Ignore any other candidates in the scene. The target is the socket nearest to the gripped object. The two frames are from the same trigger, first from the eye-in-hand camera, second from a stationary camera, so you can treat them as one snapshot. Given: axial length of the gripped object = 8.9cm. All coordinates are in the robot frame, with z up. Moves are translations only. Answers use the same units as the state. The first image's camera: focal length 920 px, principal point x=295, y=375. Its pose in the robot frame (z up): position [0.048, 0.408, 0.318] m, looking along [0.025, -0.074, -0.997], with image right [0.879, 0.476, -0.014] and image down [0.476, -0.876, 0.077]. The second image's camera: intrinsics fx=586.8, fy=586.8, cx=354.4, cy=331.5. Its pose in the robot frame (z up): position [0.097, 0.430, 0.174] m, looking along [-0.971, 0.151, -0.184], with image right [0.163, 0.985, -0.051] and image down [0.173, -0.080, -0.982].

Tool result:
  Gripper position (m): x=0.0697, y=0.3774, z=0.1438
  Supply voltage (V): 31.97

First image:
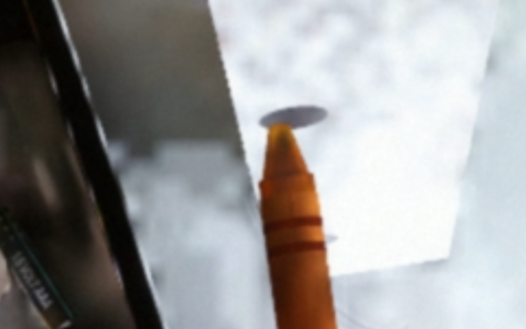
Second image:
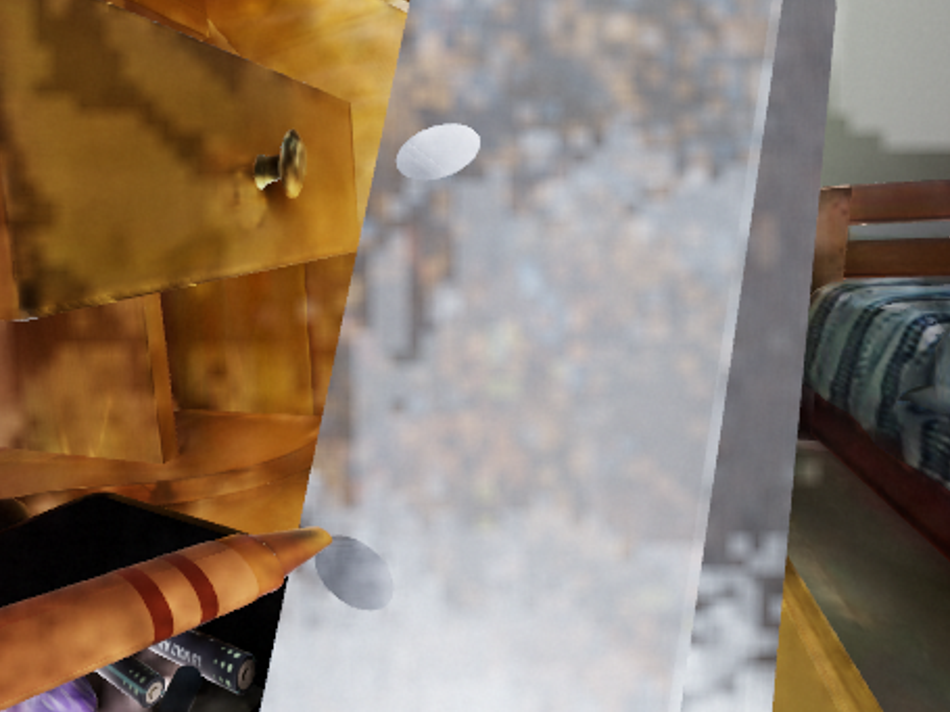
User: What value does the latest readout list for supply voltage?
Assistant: 31.97 V
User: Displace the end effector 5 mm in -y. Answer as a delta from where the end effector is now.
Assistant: x=0.0000, y=-0.0050, z=0.0000
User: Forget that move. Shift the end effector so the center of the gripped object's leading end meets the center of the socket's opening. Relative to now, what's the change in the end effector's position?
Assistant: x=0.0014, y=0.0033, z=-0.0048
